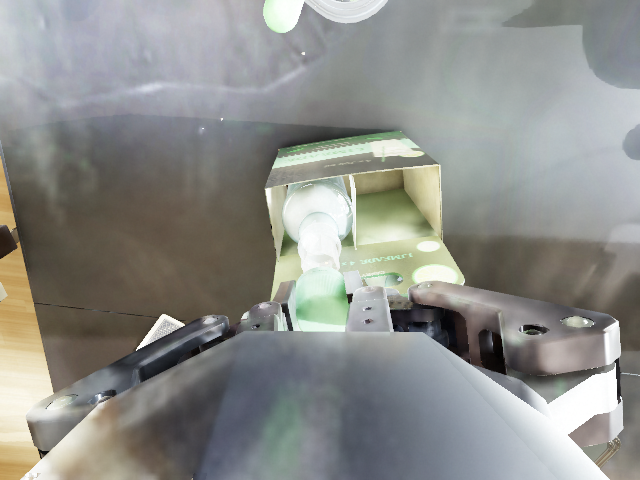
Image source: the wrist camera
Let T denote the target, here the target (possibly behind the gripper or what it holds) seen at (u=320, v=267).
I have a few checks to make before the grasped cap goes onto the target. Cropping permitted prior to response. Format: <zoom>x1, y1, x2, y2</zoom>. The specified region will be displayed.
<zoom>260, 230, 370, 340</zoom>
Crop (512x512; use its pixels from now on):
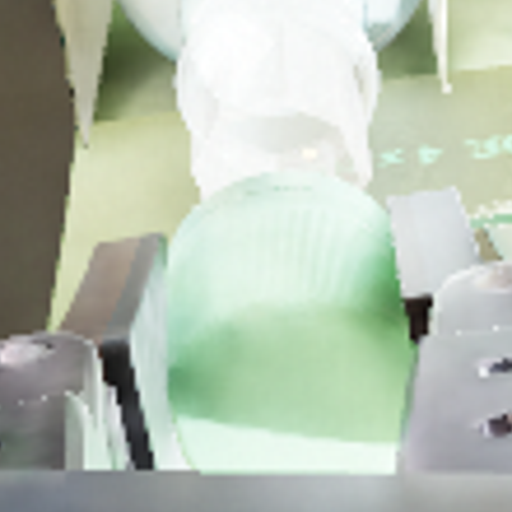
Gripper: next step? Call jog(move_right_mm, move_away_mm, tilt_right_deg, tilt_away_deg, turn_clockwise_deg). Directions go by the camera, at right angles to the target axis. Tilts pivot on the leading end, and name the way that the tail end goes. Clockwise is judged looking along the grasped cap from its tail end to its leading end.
jog(0.1, -0.1, -1, 0, 0)
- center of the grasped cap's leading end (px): (285, 270)
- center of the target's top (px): (281, 173)
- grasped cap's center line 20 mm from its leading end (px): (296, 394)
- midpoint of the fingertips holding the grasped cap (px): (292, 309)
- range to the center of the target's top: 19.2 cm
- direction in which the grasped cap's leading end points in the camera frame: [-0.05, -0.46, 0.89]
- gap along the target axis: 19 mm
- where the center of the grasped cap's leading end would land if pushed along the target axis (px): (280, 174)
